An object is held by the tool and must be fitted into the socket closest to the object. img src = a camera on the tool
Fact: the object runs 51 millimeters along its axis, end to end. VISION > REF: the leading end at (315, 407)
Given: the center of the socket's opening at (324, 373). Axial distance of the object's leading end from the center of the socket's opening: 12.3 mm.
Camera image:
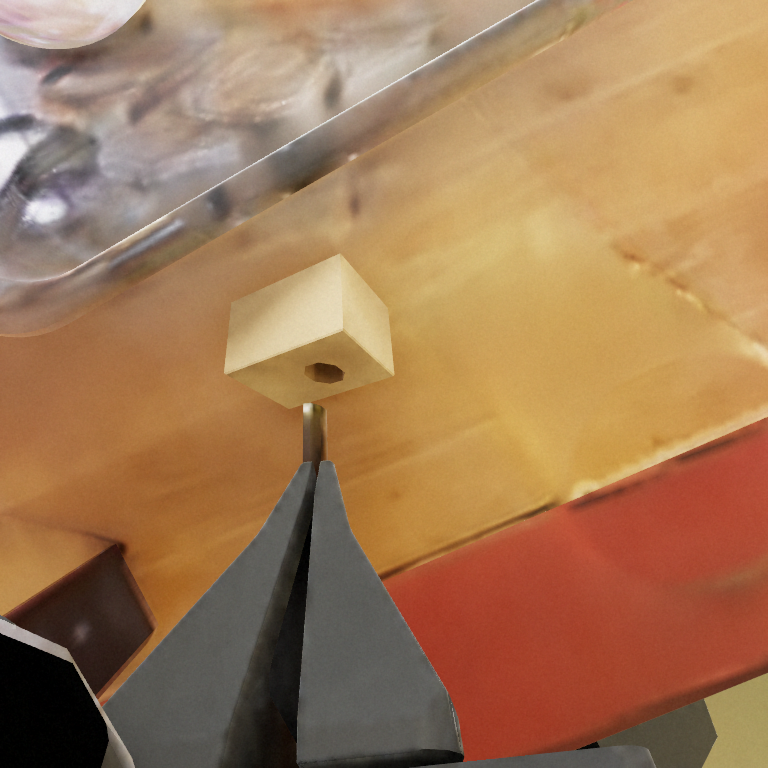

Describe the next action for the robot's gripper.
Shift the object 3.2 mm right. Then slide it straight in.
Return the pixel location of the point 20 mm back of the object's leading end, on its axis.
(315, 466)
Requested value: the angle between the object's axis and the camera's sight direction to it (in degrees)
63°
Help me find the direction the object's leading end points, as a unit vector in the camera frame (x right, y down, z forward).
[-0.08, -0.87, 0.49]
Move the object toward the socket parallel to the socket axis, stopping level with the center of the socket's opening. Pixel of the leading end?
(314, 374)
